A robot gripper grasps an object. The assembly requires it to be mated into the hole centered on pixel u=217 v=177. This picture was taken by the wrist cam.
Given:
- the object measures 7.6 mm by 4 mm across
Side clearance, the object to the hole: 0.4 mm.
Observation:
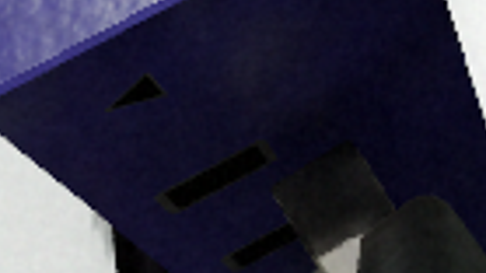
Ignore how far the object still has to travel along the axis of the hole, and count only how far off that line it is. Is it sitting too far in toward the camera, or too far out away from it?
Too far in toward the camera
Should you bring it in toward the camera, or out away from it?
Out away from it
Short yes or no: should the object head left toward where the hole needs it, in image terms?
Yes
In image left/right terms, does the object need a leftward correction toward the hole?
Yes
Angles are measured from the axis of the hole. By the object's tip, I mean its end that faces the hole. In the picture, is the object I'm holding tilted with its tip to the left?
Yes
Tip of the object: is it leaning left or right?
Left.
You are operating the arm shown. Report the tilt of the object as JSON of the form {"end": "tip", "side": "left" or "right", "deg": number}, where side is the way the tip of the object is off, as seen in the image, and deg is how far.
{"end": "tip", "side": "left", "deg": 5}
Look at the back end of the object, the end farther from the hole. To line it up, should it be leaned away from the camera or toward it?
Toward it
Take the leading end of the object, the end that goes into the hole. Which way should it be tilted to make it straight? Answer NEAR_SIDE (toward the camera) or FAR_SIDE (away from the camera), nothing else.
FAR_SIDE
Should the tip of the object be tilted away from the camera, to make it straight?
Yes
